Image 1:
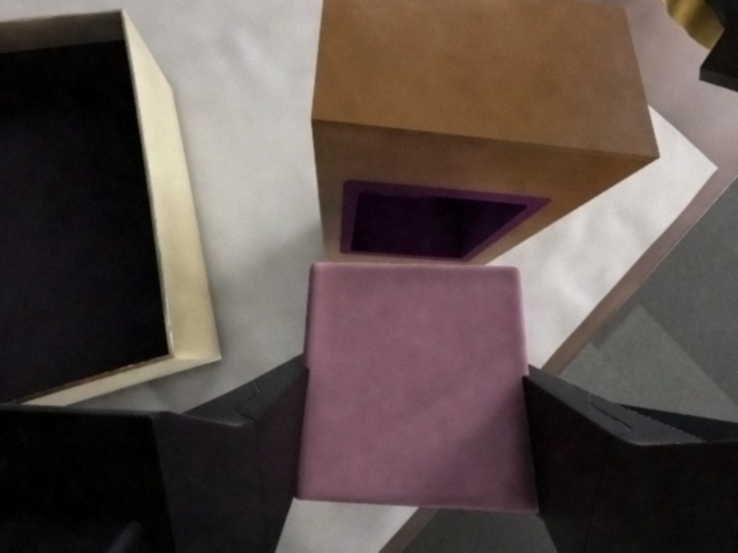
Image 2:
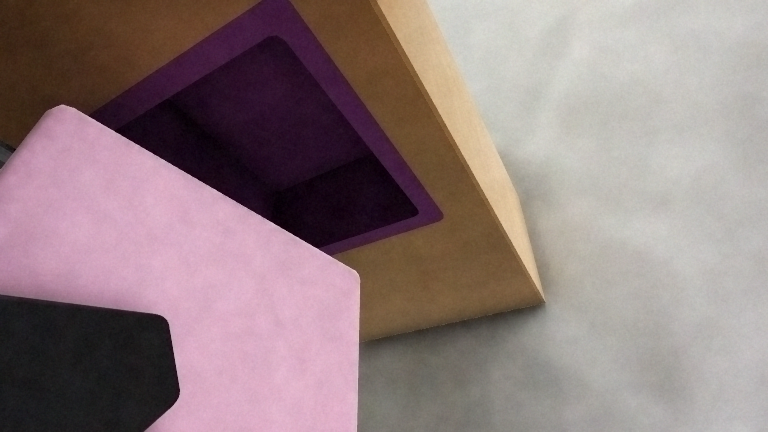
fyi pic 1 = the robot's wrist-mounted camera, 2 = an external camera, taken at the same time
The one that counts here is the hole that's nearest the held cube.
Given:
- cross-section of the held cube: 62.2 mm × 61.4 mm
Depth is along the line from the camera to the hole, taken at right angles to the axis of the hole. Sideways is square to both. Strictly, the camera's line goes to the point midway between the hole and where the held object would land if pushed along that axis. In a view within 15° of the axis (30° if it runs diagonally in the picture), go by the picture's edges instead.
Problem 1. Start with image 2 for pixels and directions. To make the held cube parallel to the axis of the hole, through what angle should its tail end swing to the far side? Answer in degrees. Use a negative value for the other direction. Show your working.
If it were straight, the held cube would be seen about 62° from end-on
It's seen about 63° from end-on
Its tail end leans 63 - 62 = 1° to the far side, so its leading end points to the near side
Answer: -1
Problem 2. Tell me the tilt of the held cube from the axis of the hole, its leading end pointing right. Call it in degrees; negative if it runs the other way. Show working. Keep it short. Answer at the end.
Leading end at (162, 261)
10 mm back along its center line: (147, 304)
If it were straight, that would be at (145, 303)
The difference has a component of 1.6 px right
At about 5.53 px/mm, that's 1.6 / 5.53 = 0.3 mm
Its tail end leans asin(0.3 / 10) = 2° that way, so its leading end points left
Answer: -2
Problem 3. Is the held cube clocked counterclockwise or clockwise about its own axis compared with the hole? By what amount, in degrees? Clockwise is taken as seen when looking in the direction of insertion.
counterclockwise, 9 degrees
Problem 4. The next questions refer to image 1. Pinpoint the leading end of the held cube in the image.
(406, 284)
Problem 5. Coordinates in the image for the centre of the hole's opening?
(422, 232)
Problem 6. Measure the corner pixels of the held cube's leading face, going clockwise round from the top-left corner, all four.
(309, 260), (521, 264), (465, 299), (338, 295)
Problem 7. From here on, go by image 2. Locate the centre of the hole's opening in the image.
(266, 185)
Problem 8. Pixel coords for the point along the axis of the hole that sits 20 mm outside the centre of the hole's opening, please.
(251, 246)
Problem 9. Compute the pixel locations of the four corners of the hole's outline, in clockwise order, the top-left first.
(81, 150), (277, 30), (421, 214), (260, 267)
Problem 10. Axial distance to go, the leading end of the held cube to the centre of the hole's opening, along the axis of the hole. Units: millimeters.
28.2 mm
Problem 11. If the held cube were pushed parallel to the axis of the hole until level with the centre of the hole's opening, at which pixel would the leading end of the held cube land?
(199, 167)
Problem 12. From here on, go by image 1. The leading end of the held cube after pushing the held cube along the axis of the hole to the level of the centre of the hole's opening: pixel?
(406, 217)
